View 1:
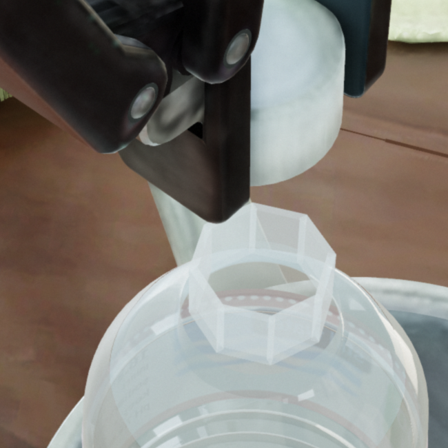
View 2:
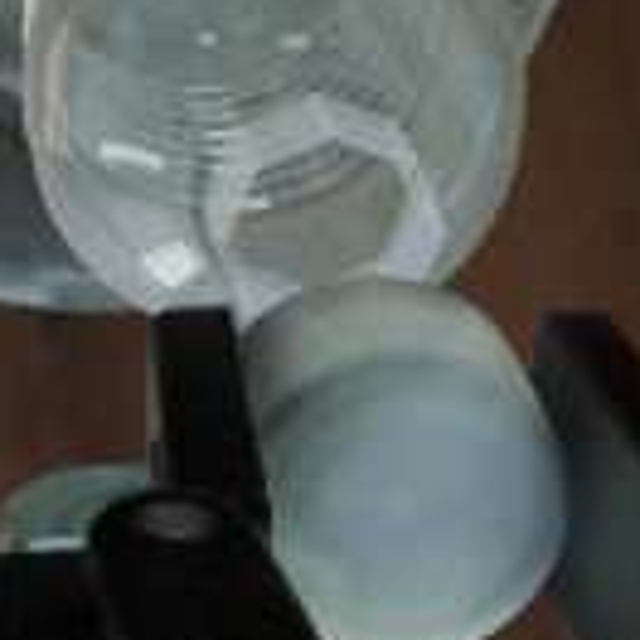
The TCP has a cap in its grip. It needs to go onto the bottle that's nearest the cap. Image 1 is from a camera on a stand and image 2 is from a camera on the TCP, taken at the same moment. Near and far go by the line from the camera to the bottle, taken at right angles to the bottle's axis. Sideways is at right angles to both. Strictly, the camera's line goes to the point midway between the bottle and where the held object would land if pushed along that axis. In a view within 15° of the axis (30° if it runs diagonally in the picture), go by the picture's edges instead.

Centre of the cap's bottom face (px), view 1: (246, 111)
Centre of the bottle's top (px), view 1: (262, 261)
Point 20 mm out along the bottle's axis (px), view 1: (265, 188)
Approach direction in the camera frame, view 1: [-0.01, 0.59, 0.81]
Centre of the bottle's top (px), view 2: (329, 238)
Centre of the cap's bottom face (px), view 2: (363, 427)
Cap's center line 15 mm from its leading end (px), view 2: (393, 508)
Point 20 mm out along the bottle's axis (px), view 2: (360, 311)
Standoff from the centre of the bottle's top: 33.5 mm
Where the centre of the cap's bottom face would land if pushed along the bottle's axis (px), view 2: (311, 288)
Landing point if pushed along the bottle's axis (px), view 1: (242, 237)
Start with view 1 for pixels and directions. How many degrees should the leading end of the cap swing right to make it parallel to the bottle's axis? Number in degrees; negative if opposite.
-0.2
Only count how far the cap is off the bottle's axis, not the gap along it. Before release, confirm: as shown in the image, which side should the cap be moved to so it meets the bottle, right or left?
Right
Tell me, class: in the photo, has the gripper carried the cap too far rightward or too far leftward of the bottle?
It has carried it too far leftward.
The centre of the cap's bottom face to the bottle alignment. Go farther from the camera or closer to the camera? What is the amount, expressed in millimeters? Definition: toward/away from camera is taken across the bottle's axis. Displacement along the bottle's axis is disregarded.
Closer, 4.7 mm
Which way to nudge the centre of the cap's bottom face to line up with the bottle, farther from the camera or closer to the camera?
Closer
